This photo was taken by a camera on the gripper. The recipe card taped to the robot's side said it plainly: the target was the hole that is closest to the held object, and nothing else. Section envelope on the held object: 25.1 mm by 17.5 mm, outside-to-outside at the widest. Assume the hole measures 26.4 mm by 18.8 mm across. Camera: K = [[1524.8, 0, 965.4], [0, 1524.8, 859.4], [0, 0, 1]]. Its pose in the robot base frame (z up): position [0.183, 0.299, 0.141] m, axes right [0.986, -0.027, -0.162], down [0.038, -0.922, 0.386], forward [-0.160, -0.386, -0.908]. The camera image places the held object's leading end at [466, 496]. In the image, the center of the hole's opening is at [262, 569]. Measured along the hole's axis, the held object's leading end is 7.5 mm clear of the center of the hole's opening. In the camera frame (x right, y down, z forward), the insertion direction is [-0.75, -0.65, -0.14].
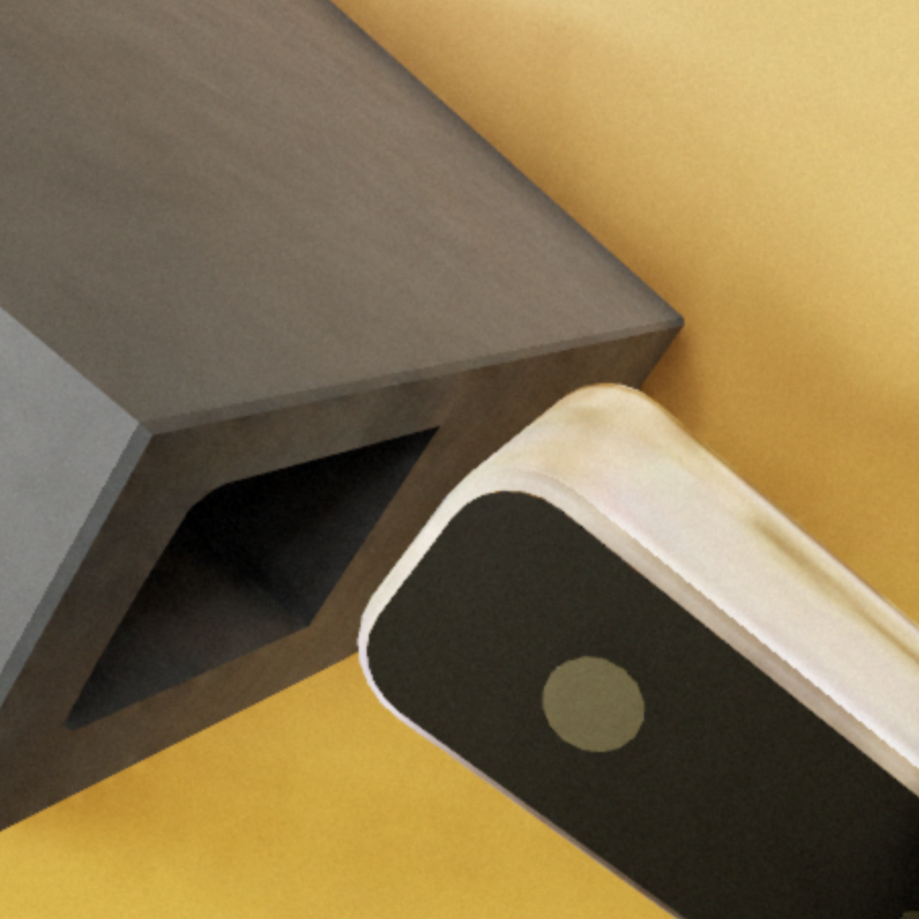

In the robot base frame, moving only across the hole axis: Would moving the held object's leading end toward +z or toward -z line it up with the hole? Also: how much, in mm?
+z, 0.5 mm
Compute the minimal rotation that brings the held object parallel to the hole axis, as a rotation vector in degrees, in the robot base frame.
[-7, -7, 2]
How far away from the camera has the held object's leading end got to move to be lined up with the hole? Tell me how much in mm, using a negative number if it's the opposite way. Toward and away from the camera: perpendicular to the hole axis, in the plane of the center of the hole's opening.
+5.6
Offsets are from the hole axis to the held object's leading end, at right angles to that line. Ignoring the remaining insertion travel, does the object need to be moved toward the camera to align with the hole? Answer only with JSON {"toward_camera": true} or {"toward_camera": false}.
{"toward_camera": false}
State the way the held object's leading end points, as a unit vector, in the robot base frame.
[-0.71, 0.69, 0.17]
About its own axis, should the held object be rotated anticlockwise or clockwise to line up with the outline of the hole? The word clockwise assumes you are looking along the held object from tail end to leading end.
anticlockwise
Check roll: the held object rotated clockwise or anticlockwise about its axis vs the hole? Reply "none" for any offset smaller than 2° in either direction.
clockwise
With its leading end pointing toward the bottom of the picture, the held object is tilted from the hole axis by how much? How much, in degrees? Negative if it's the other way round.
+3
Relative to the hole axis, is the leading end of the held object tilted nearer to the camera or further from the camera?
nearer
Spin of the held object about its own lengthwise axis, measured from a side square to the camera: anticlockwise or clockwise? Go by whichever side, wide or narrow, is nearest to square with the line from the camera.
anticlockwise
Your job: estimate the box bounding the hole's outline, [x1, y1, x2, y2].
[50, 425, 440, 741]
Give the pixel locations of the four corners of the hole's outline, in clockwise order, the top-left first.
[197, 491], [440, 425], [309, 626], [50, 741]
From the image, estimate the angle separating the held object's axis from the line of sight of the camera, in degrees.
86°
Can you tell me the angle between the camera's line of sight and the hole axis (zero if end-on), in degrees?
73°
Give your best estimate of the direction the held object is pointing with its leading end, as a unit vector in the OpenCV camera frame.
[-0.74, -0.59, -0.31]
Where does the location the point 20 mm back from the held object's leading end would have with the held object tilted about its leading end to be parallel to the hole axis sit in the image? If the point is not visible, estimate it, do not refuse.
[724, 716]
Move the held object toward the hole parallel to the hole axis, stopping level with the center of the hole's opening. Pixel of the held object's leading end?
[366, 410]
